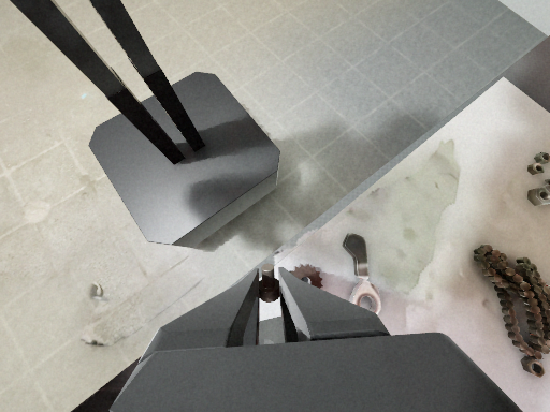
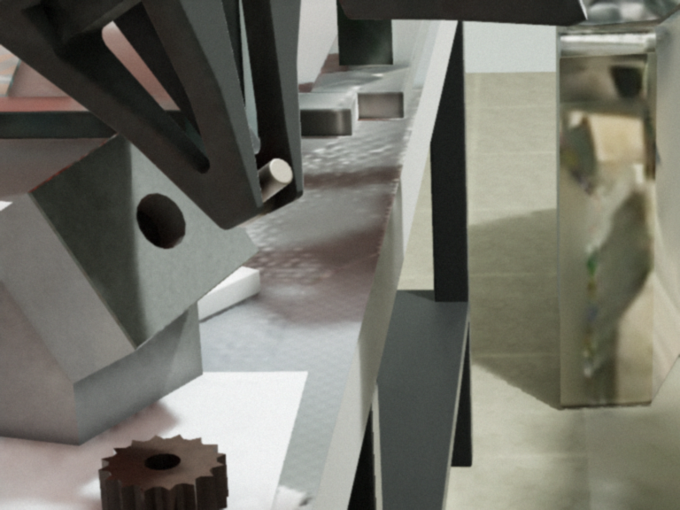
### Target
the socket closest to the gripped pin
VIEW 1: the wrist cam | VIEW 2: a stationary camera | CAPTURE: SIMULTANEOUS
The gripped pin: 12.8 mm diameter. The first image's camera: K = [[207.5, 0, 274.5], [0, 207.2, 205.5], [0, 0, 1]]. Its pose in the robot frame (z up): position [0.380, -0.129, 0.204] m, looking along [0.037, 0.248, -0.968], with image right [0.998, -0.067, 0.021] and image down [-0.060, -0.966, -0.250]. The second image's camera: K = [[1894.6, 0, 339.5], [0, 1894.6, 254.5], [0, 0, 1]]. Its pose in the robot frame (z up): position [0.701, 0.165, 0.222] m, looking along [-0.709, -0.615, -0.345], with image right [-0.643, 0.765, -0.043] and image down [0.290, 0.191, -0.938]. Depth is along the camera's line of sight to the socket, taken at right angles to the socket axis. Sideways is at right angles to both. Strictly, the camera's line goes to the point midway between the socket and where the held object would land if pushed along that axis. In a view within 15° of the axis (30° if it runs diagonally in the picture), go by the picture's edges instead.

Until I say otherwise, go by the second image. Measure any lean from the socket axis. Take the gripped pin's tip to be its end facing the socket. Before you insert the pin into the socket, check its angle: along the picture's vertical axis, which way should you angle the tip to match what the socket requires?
Up

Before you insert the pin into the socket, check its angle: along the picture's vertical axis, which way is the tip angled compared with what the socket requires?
Down

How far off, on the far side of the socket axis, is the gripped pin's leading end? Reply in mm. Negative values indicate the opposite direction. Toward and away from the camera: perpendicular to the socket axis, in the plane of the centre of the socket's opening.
-6.3

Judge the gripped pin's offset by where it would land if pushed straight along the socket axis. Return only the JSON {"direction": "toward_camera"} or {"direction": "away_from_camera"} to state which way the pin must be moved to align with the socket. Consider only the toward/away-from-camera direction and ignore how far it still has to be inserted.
{"direction": "away_from_camera"}
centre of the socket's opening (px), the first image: [263, 350]
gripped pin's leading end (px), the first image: [269, 294]
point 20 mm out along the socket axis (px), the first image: [261, 324]
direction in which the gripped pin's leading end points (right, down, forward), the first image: [0.04, 0.93, 0.37]
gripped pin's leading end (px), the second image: [236, 204]
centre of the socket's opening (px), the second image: [161, 221]
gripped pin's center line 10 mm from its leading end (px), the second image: [259, 187]
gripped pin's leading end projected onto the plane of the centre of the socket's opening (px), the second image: [157, 250]
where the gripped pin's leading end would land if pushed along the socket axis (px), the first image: [272, 339]

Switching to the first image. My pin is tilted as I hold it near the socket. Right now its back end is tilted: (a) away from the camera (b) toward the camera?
b

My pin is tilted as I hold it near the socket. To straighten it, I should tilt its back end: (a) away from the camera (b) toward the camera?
a
